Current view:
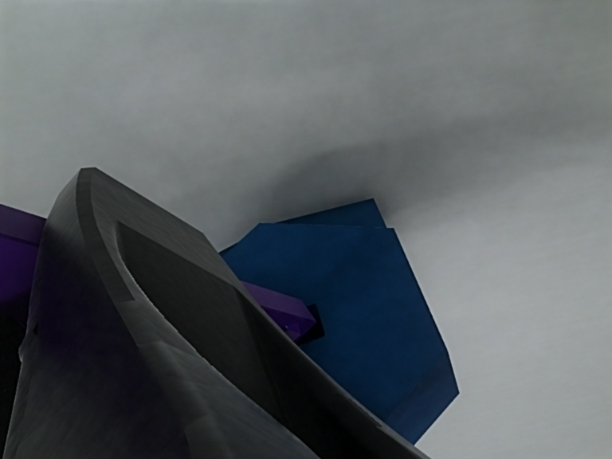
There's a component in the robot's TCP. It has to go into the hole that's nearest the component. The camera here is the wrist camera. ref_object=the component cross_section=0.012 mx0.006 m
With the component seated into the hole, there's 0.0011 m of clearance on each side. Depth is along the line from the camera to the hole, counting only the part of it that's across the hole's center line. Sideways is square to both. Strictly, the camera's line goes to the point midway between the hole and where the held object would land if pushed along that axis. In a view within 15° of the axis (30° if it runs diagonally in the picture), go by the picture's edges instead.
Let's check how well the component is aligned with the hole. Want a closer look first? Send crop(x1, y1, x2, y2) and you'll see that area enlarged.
crop(220, 270, 390, 440)
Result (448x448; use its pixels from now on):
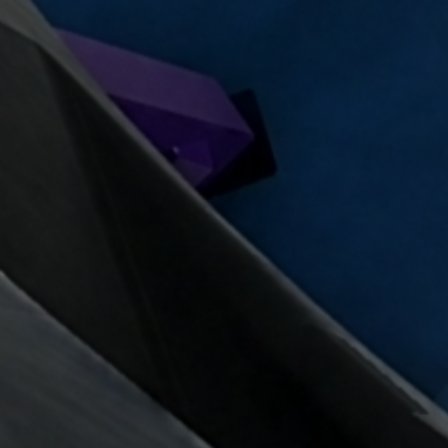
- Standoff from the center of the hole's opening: 0.36 cm
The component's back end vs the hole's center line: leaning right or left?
Left
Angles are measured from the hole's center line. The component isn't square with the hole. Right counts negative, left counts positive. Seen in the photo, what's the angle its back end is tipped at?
23°
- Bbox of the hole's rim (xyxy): [80, 87, 278, 240]
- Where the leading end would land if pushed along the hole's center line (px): (193, 187)
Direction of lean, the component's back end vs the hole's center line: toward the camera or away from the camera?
Toward
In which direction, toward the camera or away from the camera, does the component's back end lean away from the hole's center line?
Toward
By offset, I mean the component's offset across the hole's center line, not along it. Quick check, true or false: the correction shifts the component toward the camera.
False
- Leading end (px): (178, 162)
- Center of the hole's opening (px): (177, 162)
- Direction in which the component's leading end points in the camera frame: [0.50, 0.25, 0.83]
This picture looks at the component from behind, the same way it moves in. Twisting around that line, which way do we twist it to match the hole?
Clockwise.
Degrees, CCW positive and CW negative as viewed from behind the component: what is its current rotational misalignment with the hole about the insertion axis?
14°
